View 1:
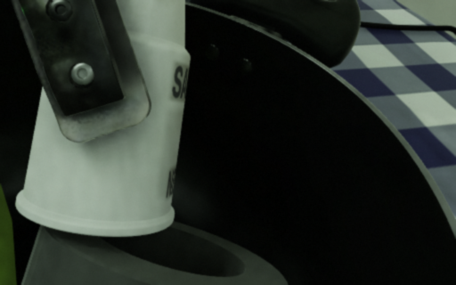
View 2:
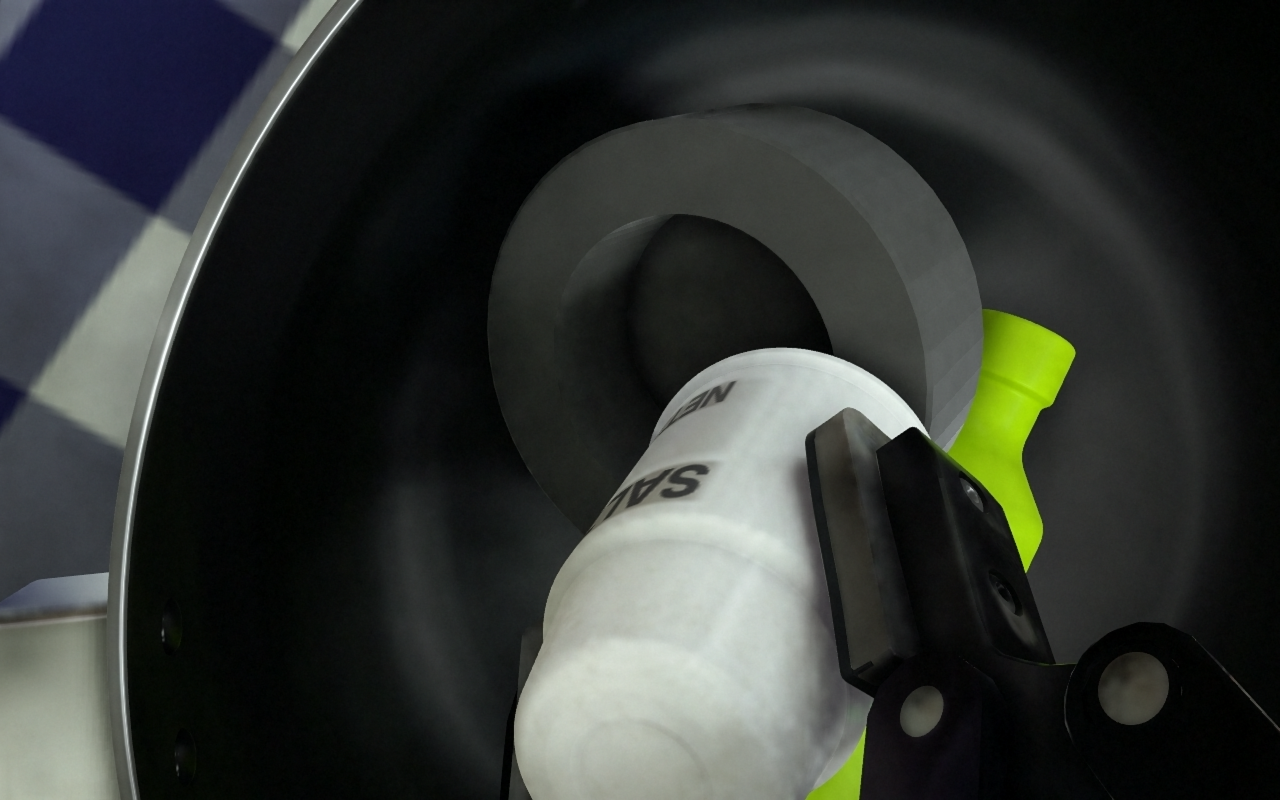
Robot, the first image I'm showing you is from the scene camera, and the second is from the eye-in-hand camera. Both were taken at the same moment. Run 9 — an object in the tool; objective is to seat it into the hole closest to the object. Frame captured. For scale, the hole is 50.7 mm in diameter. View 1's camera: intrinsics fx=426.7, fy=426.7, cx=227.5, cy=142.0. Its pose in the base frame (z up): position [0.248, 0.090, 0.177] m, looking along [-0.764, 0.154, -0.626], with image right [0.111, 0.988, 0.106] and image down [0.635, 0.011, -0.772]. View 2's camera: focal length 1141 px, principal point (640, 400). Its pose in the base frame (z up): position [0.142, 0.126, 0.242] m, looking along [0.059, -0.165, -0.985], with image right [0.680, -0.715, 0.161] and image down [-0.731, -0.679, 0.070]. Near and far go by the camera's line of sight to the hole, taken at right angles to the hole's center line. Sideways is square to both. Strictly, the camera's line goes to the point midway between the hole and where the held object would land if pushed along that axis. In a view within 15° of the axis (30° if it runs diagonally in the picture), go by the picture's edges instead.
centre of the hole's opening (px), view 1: (170, 244)
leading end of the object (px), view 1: (98, 209)
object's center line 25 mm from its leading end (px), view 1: (111, 128)
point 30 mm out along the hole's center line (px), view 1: (198, 155)
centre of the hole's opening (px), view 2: (686, 372)
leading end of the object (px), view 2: (791, 489)
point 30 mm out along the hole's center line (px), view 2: (588, 430)
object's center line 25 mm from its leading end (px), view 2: (751, 566)
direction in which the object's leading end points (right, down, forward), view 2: [0.33, -0.34, 0.88]
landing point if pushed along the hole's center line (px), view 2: (805, 476)
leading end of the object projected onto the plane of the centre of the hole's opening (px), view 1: (92, 227)

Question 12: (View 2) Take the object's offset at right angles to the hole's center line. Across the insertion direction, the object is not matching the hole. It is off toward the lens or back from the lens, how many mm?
Toward the lens, 6 mm.

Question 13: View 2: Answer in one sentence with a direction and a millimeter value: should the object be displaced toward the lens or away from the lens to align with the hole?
It should be displaced 6 mm away from the lens.

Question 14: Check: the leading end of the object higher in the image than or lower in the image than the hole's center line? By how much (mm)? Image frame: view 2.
24 mm lower

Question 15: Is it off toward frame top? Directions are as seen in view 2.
No

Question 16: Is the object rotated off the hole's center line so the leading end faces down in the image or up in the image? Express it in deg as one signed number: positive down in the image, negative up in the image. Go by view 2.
-7.8

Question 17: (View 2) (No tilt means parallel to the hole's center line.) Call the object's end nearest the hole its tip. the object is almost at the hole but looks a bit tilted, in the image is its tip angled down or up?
its tip is angled up.

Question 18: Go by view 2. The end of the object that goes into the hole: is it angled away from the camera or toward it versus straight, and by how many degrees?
Away from the camera, 6.3°

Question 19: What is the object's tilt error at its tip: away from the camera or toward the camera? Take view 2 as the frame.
The tip is off by 6.3° away from the camera.

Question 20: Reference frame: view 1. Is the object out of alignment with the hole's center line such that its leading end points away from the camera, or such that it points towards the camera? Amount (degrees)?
6.3 deg away

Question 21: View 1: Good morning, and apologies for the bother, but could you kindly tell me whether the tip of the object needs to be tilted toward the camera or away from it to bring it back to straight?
Toward
